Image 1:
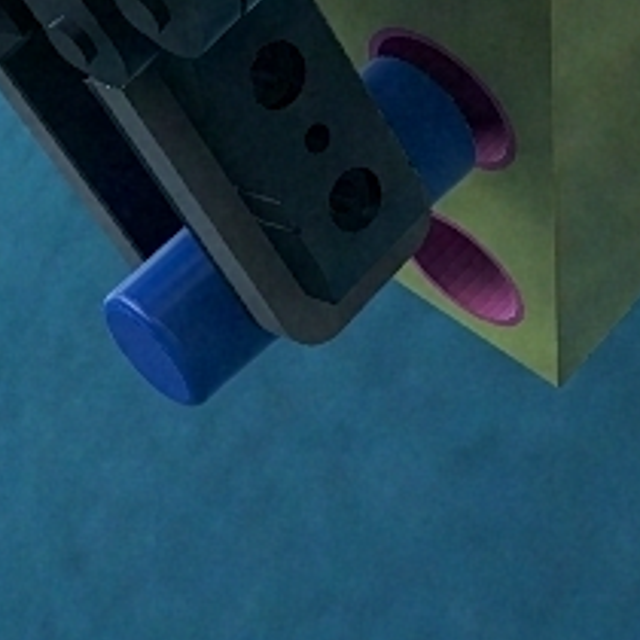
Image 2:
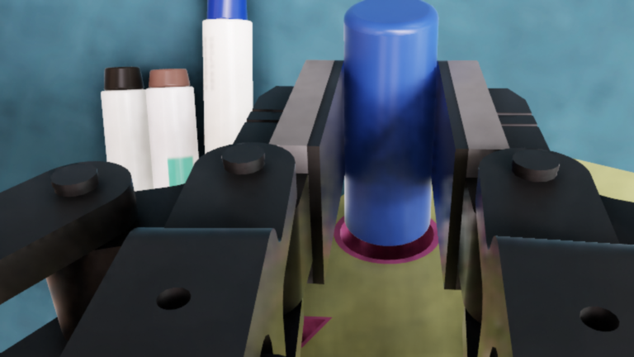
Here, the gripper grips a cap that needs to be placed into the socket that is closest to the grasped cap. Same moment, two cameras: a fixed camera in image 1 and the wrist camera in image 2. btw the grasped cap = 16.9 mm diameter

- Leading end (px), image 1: [420, 116]
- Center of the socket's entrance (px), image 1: [441, 100]
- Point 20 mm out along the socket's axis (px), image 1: [326, 219]
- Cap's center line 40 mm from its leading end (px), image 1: [166, 339]
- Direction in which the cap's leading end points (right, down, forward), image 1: [0.71, -0.62, 0.33]
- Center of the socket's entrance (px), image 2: [386, 232]
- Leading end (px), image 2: [387, 219]
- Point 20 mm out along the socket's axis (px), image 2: [388, 143]
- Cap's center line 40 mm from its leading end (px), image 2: [390, 26]
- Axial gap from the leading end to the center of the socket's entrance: 3 mm
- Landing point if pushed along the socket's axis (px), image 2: [386, 233]
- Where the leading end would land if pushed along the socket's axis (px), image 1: [439, 97]

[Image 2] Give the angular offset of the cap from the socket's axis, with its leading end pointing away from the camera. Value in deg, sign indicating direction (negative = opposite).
+5.1

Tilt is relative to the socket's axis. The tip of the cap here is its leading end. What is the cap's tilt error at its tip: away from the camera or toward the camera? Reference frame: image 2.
The tip is off by 5.1° away from the camera.

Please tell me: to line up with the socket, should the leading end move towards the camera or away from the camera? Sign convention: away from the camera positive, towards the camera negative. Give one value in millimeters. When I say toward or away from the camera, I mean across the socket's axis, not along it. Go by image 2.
0

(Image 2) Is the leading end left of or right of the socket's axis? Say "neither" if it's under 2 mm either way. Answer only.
neither

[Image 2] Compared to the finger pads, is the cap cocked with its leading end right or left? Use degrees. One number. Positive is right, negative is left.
+0.3

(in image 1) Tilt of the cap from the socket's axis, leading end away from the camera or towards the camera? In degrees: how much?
Away, 2.7 degrees

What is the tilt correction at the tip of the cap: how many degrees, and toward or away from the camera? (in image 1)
2.7° toward the camera
